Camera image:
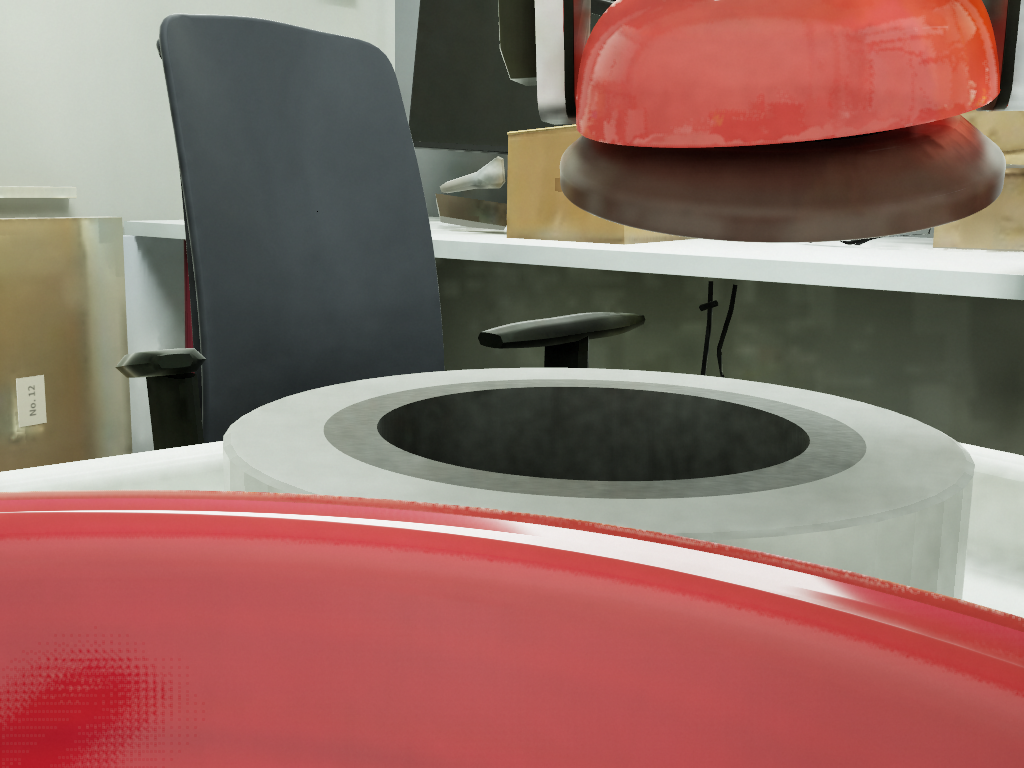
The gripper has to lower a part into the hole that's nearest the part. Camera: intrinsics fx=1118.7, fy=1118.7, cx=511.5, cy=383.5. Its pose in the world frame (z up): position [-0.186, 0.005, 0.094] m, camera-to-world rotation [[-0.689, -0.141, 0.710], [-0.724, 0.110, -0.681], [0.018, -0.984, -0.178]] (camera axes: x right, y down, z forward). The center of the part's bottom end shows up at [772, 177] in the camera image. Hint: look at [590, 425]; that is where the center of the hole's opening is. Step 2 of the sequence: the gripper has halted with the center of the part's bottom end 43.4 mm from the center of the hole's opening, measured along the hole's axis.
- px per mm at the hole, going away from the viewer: 1.3

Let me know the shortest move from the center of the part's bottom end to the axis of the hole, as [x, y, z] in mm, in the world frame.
[20.1, 21.9, 0.0]

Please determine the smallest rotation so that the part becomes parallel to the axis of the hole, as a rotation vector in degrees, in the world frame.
[13, 8, 0]
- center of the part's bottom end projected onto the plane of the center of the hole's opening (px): [758, 427]

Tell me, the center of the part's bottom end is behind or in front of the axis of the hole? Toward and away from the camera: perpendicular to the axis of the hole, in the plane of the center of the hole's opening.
behind

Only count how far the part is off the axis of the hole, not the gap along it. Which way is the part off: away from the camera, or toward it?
away
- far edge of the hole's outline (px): [605, 387]
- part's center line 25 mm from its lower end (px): [779, 24]

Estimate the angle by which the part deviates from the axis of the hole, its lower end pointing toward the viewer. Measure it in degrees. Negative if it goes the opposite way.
-15

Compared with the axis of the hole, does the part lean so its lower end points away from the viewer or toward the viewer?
away
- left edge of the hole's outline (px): [384, 415]

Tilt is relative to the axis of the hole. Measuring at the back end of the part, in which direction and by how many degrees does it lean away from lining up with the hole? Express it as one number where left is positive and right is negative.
+2°

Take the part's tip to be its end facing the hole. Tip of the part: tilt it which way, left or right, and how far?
2° to the left
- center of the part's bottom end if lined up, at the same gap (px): [598, 174]
